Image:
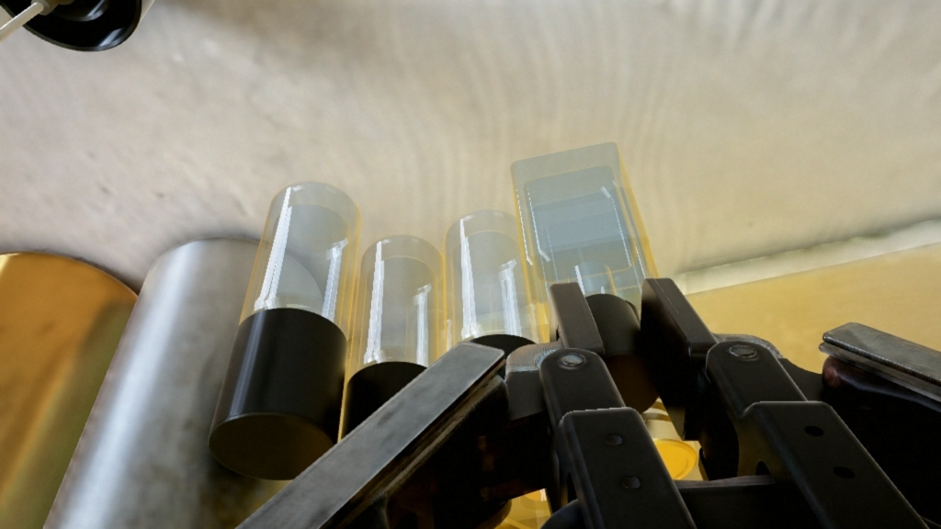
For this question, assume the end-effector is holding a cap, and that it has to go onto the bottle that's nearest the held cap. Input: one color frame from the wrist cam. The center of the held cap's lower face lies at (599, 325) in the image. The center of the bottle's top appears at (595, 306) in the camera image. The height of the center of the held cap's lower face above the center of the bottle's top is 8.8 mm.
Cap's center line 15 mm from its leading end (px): (610, 357)
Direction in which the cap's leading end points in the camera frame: [-0.02, -0.45, 0.89]
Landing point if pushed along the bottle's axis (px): (593, 300)
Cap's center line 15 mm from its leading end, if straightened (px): (609, 371)

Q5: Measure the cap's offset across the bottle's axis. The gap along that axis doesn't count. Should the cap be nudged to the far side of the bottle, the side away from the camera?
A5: Yes

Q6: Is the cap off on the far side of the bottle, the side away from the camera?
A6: No

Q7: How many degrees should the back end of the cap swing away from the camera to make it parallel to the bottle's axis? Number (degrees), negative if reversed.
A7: 17

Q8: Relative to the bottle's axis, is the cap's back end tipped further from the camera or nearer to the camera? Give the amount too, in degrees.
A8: 17° nearer

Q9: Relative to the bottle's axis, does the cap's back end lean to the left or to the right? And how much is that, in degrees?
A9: 4° right

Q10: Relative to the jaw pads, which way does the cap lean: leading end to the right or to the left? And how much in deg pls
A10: 0°
